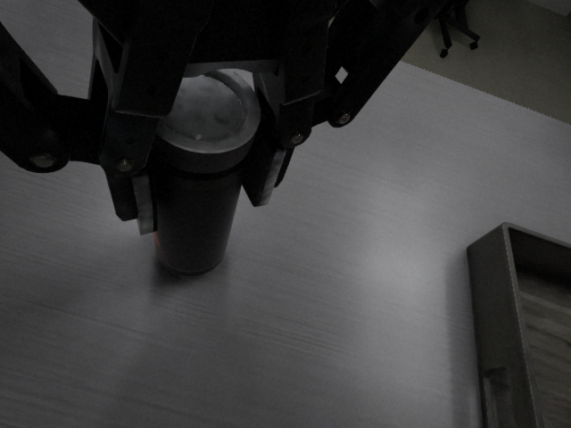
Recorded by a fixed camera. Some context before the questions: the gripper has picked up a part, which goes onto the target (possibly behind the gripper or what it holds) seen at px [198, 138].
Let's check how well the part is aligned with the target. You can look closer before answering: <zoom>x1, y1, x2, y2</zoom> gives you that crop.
<zoom>70, 70, 300, 300</zoom>
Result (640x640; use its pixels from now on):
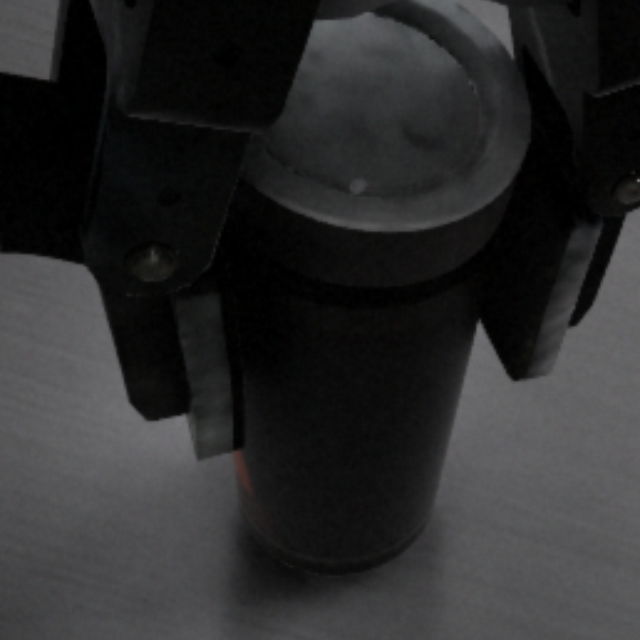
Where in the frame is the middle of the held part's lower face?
(360, 155)
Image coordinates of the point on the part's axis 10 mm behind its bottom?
(368, 104)
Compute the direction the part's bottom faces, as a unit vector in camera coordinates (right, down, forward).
[-0.30, 0.42, 0.85]
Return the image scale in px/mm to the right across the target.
7.5
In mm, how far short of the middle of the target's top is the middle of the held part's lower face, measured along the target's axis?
6.4 mm
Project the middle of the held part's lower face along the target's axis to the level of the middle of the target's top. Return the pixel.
(358, 189)
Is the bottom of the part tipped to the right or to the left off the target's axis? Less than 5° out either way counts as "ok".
ok
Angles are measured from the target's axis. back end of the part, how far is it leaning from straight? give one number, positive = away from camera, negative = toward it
-6°
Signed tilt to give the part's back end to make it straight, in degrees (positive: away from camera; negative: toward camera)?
+6°
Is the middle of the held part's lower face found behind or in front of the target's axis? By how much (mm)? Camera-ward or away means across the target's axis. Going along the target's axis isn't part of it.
Behind, 0.3 mm
